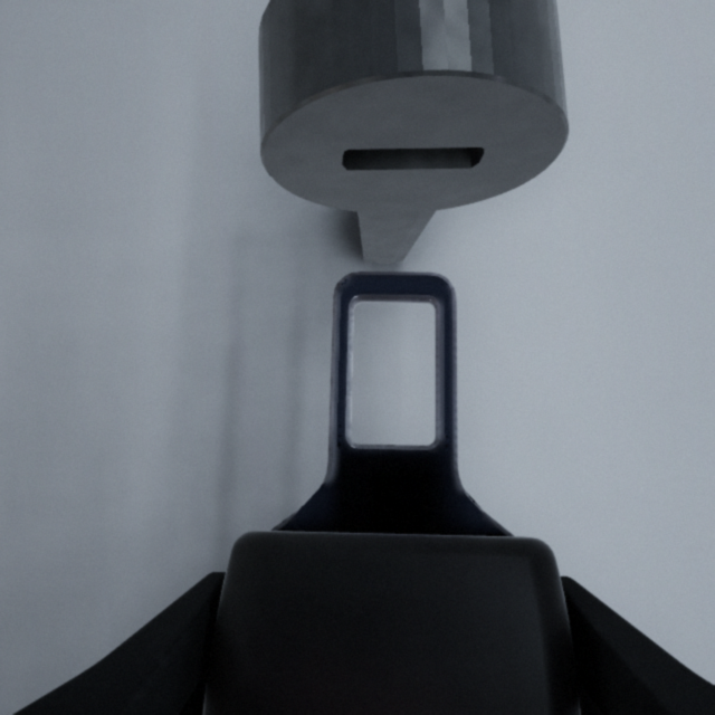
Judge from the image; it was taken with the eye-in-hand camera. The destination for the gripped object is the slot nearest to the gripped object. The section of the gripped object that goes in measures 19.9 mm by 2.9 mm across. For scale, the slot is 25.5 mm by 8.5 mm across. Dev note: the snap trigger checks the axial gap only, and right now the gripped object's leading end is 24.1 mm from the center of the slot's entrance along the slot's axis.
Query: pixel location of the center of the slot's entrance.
[412, 159]
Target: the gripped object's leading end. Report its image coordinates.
[394, 273]
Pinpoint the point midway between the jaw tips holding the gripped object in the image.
[388, 604]
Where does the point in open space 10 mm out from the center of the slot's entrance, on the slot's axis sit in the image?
[415, 211]
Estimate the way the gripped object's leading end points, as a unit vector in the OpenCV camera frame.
[0.02, -0.98, 0.21]
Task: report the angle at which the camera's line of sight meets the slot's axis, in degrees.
65 deg
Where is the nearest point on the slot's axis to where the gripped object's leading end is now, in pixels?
[419, 287]
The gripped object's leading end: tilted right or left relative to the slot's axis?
right
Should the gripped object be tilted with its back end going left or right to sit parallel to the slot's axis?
right
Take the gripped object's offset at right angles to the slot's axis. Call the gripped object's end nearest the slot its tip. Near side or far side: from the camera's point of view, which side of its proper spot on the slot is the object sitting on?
Near side
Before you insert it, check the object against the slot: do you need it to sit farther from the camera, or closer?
Farther
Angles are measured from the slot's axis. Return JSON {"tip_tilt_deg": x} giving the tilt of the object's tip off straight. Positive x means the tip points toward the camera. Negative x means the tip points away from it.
{"tip_tilt_deg": -3}
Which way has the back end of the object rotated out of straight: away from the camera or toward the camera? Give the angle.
Toward the camera, 3°
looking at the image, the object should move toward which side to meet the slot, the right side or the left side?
the right side
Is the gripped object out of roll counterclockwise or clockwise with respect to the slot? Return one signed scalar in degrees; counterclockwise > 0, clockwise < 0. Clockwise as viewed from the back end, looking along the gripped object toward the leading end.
5
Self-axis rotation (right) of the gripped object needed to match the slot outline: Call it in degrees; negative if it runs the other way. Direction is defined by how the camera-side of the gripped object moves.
5
